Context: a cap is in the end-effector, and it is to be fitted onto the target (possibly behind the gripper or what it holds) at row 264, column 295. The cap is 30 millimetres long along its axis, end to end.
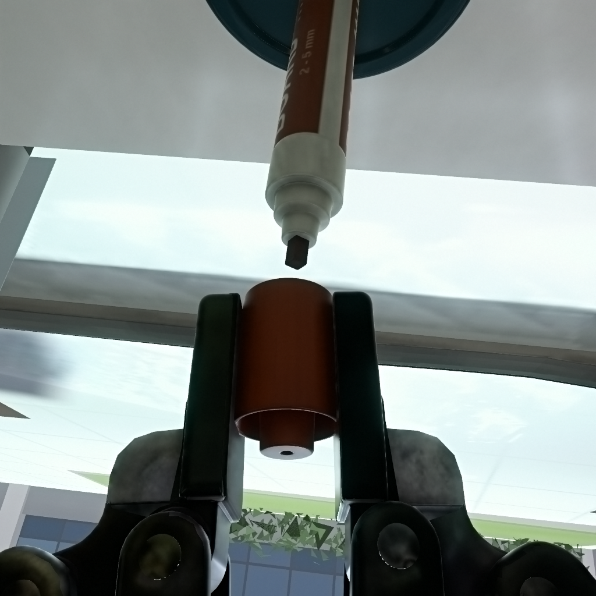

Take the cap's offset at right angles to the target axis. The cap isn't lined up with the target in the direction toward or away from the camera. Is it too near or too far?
Too near

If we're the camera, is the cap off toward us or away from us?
toward us

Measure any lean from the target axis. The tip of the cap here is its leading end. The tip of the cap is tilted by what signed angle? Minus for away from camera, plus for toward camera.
-5°

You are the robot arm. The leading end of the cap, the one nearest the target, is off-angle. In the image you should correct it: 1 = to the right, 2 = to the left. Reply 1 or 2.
1

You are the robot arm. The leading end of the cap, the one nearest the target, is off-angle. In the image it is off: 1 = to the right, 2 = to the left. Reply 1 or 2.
2

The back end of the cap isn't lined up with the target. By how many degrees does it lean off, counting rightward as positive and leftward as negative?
+6°
